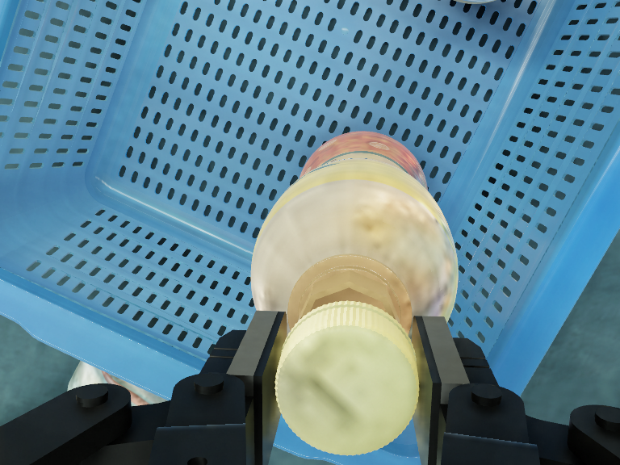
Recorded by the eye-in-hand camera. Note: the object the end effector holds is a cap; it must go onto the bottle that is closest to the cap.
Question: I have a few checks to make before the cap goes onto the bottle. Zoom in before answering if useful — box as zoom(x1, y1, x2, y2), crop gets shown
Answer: zoom(250, 255, 460, 465)
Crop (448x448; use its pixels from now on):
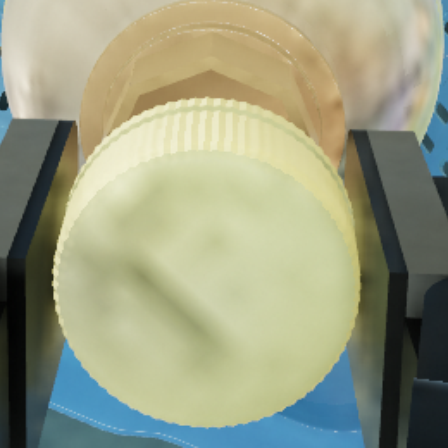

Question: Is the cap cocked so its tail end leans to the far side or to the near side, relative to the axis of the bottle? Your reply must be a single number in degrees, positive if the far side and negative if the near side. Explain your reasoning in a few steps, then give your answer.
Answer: Leading end at (208, 235)
10 mm back along its center line: (207, 275)
If it were straight, that would be at (206, 277)
The difference has a component of 1.5 px to the near side
At about 9.45 px/mm, that's 1.5 / 9.45 = 0.2 mm
Its tail end leans asin(0.2 / 10) = 1° that way, so its leading end points to the far side
Answer: -1

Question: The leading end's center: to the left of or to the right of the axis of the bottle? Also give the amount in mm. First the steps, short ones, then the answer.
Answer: Leading end at (208, 235), bottle at (207, 165)
Gap along the axis ≈ 10.3 mm
Pushed straight on, it lands at (210, 197)
Its miss has a component of 4.5 px right
Scale that way ≈ 8.98 px/mm
Offset = 4.5 / 8.98 = 0.5 mm
Answer: Right, 0.5 mm

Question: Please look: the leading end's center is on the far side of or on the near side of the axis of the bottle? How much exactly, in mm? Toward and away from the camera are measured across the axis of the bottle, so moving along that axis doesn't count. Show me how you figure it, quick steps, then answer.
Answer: Leading end at (208, 235), bottle at (207, 165)
Gap along the axis ≈ 10.3 mm
Pushed straight on, it lands at (210, 197)
Its miss has a component of 32.3 px to the far side
Scale that way ≈ 8.43 px/mm
Offset = 32.3 / 8.43 = 3.8 mm
Answer: Far side, 3.8 mm

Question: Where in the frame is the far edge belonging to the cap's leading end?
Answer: (200, 368)

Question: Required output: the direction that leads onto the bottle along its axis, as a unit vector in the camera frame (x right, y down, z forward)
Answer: [0.08, -0.22, 0.97]
